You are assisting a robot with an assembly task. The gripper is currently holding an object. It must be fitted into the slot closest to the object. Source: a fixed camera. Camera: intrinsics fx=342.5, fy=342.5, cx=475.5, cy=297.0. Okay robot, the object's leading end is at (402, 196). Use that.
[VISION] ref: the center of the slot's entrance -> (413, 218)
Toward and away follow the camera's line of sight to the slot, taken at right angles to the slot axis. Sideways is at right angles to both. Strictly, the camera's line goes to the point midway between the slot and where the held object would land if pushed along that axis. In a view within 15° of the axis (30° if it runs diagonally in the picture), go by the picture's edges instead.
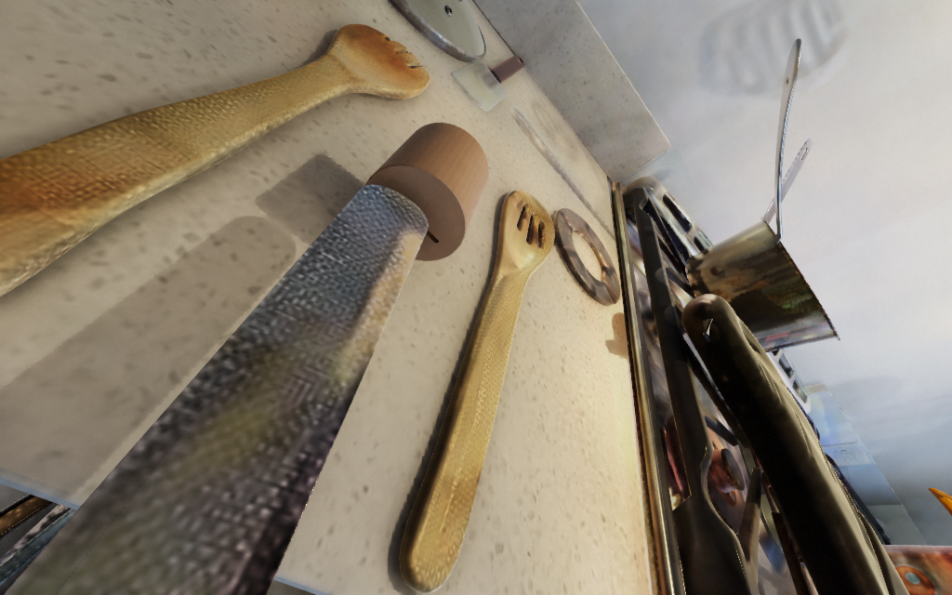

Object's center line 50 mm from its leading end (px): (353, 283)
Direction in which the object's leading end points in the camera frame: [0.11, -0.68, 0.72]
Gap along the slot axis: 3.4 mm
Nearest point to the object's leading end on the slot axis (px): (410, 222)
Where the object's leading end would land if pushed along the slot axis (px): (405, 192)
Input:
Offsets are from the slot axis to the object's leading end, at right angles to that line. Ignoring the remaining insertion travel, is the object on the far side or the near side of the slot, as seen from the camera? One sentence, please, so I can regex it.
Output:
It is on the near side.
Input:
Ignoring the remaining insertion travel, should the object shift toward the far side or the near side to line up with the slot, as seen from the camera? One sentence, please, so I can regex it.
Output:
It should shift toward the far side.
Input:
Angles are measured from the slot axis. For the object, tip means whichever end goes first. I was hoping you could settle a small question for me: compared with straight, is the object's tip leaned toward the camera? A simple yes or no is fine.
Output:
No
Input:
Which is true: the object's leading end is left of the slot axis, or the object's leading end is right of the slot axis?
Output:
Left
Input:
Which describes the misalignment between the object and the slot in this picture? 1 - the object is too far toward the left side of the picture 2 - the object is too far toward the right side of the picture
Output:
1
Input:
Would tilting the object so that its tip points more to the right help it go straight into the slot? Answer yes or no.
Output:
yes
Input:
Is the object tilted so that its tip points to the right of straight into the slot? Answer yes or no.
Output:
no
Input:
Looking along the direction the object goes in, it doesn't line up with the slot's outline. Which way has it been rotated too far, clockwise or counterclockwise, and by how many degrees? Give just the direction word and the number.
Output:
counterclockwise 16
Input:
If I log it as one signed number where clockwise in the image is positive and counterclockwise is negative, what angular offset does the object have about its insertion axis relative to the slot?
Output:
-16°
